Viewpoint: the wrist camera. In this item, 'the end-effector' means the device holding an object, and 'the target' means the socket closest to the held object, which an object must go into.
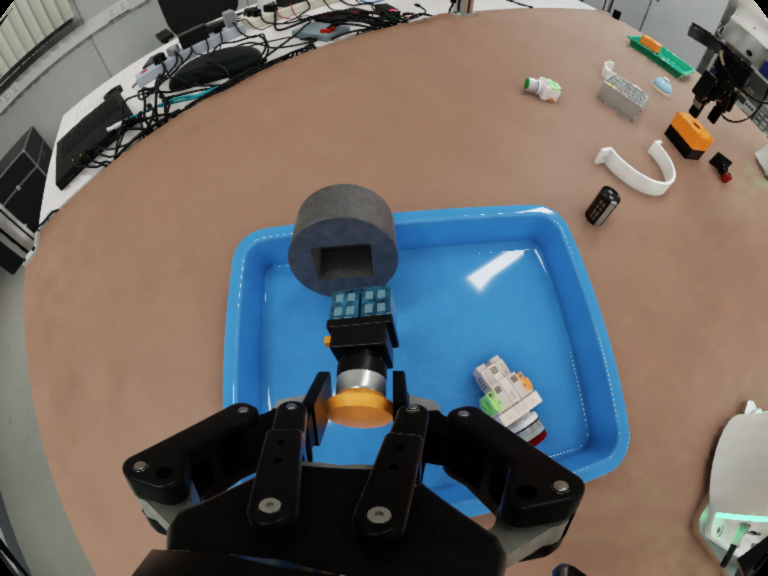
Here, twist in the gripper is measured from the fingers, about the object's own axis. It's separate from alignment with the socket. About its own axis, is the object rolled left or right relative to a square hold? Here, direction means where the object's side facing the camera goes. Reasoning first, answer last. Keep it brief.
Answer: Across its leading end, its midline runs from [347, 297] to [385, 293]
Square in the fingers, that would run from [346, 295] to [385, 295]
So it's rolled about 9° left
So: Left
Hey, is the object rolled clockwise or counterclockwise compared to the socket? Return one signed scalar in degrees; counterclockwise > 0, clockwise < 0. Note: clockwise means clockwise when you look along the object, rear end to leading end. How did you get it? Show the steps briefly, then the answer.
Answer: Across its leading end, its midline runs from [347, 297] to [385, 293]
Matched to the socket, that would run from [346, 296] to [385, 295]
So it's rolled about 7° counterclockwise
So: 7
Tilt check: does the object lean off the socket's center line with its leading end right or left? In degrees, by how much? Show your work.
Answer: Leading end at [366, 295]
50 mm back along its center line: [362, 367]
If it were straight, that would be at [368, 367]
The difference has a component of 6.0 px left
At about 1.91 px/mm, that's 6.0 / 1.91 = 3.1 mm
Its rear end leans asin(3.1 / 50) = 4° that way, so its leading end points right
So: Right, 4 deg
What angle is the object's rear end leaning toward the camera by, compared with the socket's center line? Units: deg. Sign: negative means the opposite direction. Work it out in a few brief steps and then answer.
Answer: If it were straight, the object would be seen about 49° from end-on
It's seen about 49° from end-on
Its rear end leans 49 - 49 = 0°
So: 0
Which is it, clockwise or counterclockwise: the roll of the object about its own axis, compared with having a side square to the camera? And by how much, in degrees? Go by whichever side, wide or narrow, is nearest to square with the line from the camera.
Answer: Counterclockwise, 15 deg
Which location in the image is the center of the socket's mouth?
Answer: [342, 262]
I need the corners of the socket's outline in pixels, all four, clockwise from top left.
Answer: [309, 248], [370, 243], [373, 275], [318, 280]
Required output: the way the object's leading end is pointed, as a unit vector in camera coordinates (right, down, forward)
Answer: [0.01, -0.74, 0.67]
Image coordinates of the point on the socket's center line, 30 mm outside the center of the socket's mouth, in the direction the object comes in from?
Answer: [341, 295]
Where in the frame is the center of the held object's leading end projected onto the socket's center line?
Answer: [341, 295]
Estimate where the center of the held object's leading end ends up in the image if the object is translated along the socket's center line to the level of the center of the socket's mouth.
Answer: [365, 262]
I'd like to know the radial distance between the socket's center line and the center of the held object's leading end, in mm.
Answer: 15.3 mm
